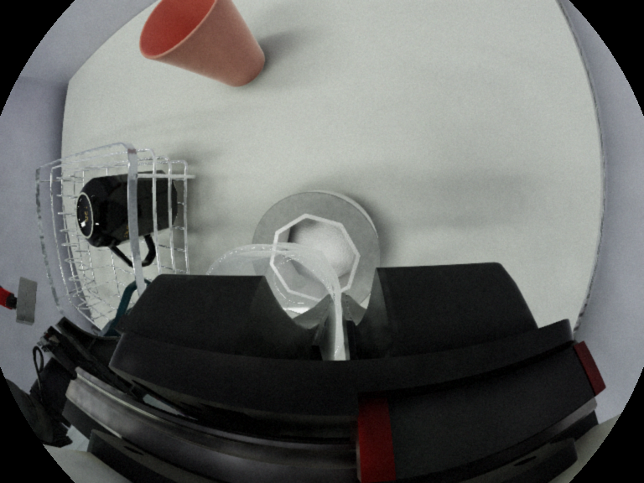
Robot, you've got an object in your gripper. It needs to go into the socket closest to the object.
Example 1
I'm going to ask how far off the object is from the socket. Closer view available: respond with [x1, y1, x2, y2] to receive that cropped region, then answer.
[210, 200, 390, 380]
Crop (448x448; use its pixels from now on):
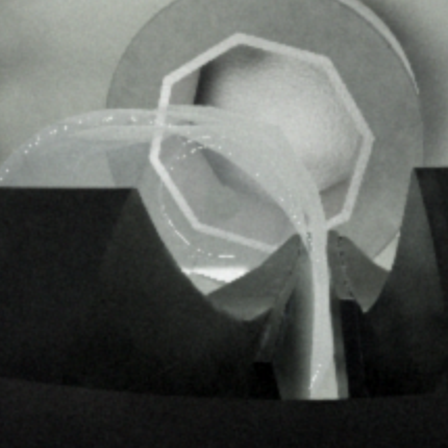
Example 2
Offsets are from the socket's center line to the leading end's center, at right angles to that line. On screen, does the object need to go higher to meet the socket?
Yes
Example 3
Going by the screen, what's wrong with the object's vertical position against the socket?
It's low
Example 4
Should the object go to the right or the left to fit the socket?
It should go to the right.
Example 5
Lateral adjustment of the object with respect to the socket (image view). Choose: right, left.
Right
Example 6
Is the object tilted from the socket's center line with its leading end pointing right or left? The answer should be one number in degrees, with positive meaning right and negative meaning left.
-2
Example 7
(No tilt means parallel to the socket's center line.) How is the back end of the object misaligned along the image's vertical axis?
Tilted up
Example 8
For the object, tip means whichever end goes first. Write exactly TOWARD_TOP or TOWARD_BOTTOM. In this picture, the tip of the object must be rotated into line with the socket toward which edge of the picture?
TOWARD_TOP
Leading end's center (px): (223, 200)
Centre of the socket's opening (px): (256, 149)
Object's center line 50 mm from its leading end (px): (184, 249)
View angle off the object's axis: 20°
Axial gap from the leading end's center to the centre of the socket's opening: 16.9 mm
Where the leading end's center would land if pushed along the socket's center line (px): (235, 182)
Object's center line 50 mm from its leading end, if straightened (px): (179, 269)
